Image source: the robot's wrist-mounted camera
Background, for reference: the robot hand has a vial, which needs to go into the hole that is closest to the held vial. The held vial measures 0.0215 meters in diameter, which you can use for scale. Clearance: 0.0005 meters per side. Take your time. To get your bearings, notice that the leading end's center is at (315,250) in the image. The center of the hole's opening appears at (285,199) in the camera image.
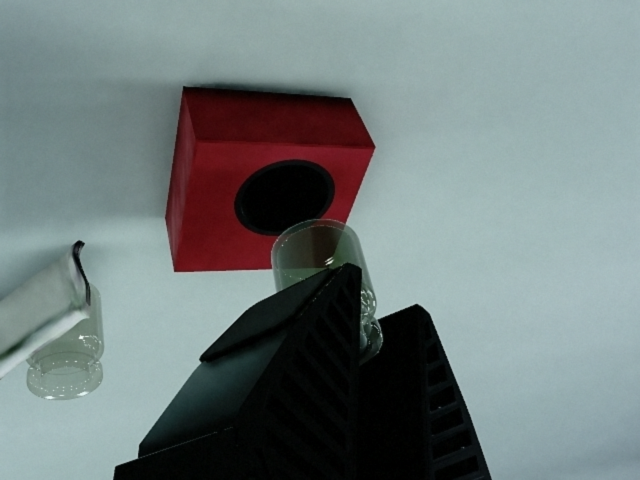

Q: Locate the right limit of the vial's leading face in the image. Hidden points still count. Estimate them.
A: (359,238)
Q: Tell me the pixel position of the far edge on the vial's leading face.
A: (324,278)
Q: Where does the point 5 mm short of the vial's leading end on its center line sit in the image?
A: (318,265)
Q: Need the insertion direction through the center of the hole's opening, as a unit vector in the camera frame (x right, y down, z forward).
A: [-0.27, -0.71, 0.65]
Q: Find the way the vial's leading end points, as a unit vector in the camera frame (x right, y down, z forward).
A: [-0.16, -0.70, 0.69]
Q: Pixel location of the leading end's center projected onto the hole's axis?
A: (301,246)
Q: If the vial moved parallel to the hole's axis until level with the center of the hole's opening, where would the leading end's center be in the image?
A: (298,203)
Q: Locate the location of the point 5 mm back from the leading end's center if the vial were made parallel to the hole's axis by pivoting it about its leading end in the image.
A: (321,266)
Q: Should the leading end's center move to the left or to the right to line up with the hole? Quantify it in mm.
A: Left, 2.8 mm
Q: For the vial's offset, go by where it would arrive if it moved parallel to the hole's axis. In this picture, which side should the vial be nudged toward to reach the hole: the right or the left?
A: It should be nudged toward the left.
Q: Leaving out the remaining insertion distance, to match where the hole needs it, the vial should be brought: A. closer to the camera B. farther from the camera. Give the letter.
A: A
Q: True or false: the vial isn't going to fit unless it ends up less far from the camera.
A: True
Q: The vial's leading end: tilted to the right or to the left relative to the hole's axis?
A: Right
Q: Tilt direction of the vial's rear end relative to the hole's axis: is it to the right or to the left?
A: Left
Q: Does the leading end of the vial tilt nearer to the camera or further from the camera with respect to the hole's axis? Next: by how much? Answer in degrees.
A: Further, 4 degrees
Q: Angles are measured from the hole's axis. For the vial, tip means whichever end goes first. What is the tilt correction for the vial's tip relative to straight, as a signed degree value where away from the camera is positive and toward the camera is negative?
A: -4°
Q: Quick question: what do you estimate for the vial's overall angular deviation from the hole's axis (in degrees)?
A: 7 degrees
